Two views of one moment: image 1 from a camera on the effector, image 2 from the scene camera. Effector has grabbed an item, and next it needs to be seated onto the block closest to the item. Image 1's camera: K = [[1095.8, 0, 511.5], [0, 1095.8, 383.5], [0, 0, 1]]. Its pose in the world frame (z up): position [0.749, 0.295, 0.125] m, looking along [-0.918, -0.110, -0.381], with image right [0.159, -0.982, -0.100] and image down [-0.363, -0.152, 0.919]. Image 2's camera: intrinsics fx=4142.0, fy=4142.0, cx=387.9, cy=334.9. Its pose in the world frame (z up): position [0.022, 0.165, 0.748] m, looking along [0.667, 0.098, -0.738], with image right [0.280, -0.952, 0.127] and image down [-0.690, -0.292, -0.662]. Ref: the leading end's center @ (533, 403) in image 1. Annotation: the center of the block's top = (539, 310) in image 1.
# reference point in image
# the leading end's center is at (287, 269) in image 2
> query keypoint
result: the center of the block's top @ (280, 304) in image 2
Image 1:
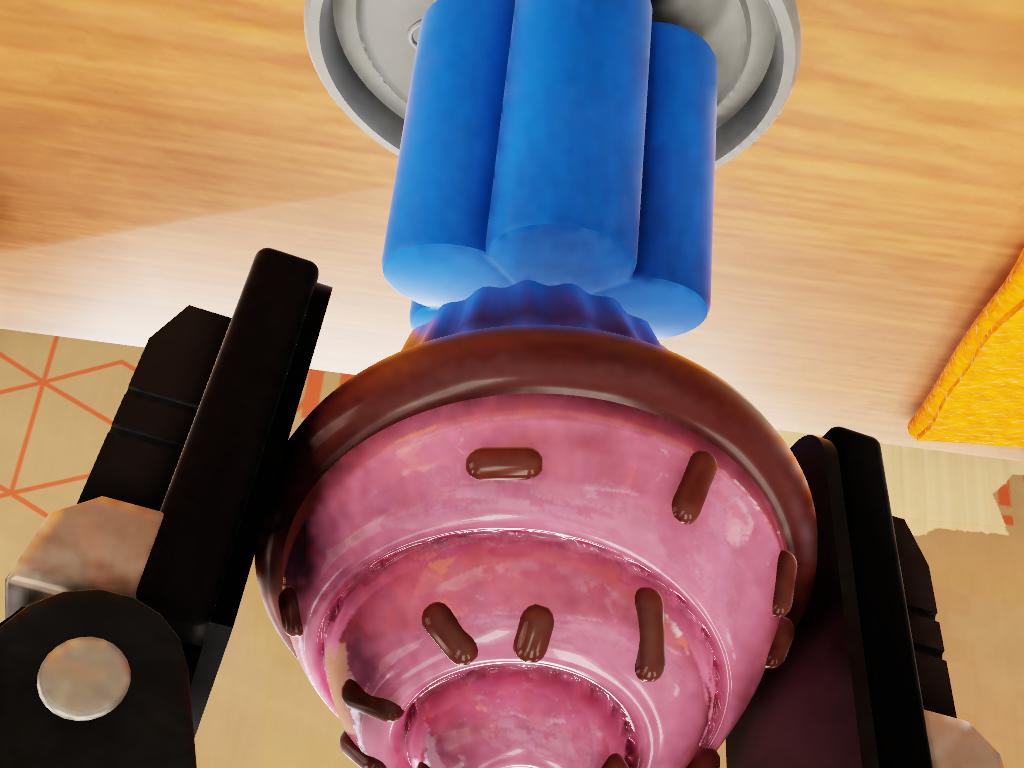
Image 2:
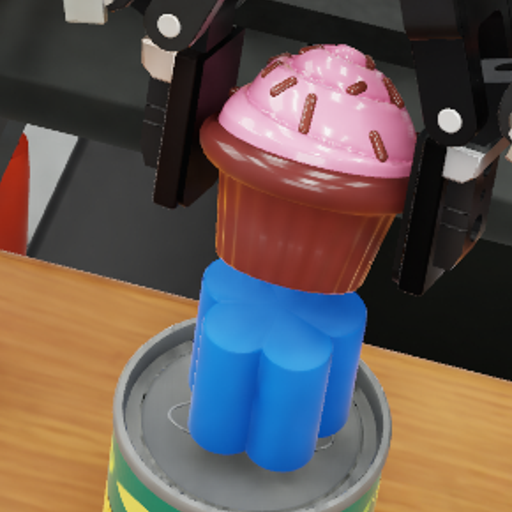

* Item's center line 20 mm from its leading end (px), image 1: (534, 525)
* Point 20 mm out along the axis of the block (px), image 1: (523, 472)
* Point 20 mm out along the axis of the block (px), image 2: (290, 243)
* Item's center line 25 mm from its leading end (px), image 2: (315, 162)
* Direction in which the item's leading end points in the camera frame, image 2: [-0.25, 0.93, 0.26]
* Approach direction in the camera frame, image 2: [-0.13, 0.66, 0.74]
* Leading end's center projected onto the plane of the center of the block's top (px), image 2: (281, 305)
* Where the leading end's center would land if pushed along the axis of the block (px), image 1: (542, 310)

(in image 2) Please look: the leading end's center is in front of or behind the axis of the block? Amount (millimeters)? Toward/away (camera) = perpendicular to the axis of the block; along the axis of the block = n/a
0.0 mm

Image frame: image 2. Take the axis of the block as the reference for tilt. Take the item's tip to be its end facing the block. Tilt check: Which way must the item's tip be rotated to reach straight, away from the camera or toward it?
The tip must be rotated 32° away from the camera.

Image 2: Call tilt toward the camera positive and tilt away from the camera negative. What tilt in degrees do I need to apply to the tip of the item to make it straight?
-32°
